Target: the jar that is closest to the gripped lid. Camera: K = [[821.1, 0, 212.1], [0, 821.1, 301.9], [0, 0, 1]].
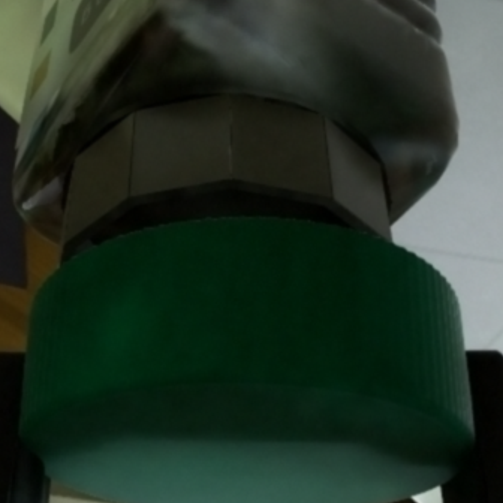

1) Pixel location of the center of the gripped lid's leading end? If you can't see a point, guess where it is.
[243, 334]
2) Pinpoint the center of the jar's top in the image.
[226, 299]
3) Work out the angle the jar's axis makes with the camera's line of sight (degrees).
55
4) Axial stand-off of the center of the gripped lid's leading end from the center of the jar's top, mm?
11.5 mm
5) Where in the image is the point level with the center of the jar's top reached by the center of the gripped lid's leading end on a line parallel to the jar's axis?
[241, 276]
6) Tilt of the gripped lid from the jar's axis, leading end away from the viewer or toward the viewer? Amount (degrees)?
6 degrees toward
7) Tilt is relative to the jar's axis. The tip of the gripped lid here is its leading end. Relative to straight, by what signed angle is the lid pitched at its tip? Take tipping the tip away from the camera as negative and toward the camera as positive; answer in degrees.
+6°
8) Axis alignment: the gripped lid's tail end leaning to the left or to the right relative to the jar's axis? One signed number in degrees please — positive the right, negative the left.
-1
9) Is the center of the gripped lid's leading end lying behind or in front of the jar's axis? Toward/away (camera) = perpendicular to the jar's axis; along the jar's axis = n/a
In front
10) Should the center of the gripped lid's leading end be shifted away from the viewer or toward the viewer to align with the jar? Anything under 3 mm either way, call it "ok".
Away
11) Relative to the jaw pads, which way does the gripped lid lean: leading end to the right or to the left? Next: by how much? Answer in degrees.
0 degrees
